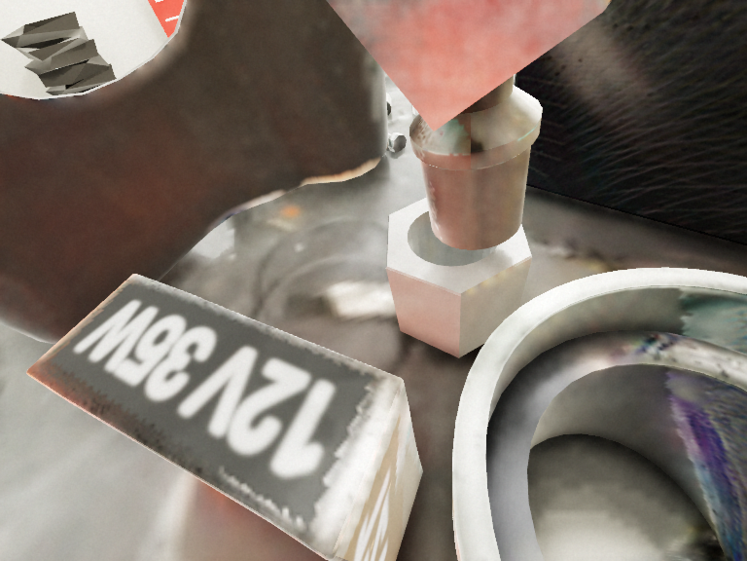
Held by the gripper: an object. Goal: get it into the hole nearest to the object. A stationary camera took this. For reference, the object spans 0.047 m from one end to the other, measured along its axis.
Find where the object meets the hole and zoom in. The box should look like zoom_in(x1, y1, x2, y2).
zoom_in(300, 40, 660, 400)
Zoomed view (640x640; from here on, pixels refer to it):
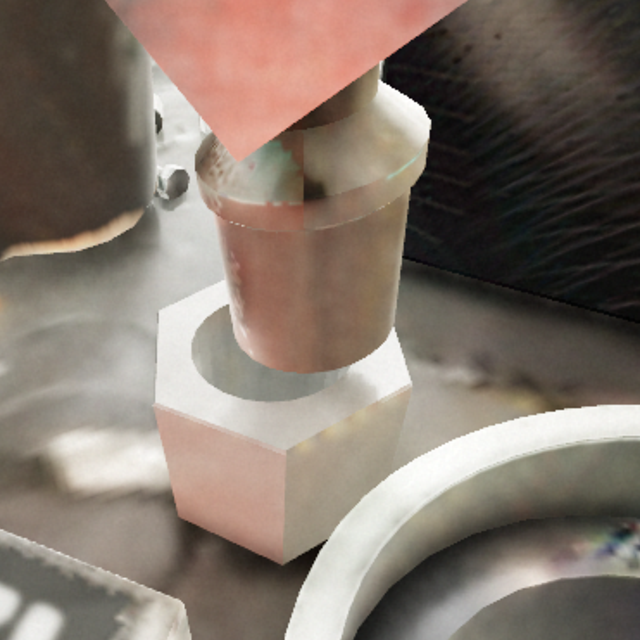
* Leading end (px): [311, 317]
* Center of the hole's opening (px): [271, 343]
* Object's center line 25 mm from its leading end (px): [304, 122]
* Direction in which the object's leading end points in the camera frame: [0.25, 0.61, 0.75]
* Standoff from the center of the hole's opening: 10.7 mm
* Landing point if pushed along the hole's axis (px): [307, 375]
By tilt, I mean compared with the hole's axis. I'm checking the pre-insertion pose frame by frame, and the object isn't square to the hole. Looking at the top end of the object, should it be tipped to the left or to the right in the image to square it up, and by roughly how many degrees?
To the right, about 4°
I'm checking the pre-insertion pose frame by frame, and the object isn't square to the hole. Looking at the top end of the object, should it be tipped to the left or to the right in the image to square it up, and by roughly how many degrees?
To the right, about 4°
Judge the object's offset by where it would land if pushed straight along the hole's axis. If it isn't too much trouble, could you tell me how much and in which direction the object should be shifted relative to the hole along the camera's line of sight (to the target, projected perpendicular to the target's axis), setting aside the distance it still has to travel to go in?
6.7 mm away from the camera
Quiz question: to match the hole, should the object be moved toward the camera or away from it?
Away from it
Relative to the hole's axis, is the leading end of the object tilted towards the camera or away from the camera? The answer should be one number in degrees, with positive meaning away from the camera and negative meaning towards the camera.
1
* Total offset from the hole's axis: 8.5 mm
